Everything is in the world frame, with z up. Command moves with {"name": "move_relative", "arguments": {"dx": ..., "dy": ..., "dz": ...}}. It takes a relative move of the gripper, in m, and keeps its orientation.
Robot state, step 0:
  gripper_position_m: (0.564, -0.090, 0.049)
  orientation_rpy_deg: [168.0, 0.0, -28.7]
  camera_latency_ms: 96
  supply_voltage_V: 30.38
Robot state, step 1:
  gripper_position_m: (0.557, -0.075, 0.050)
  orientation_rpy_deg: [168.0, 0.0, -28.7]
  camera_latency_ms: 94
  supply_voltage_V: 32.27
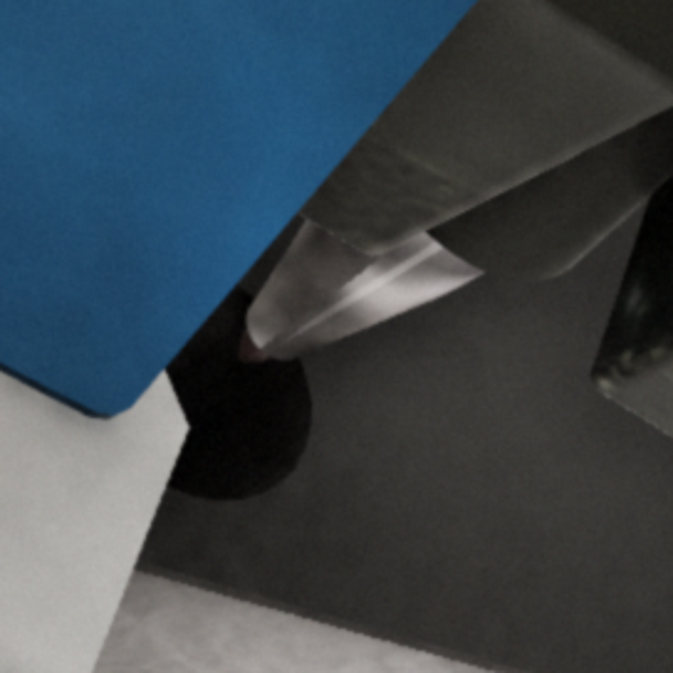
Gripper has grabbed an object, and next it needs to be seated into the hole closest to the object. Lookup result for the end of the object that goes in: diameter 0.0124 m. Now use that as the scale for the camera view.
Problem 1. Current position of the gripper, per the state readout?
(0.557, -0.075, 0.050)

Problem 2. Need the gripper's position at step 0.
(0.564, -0.090, 0.049)
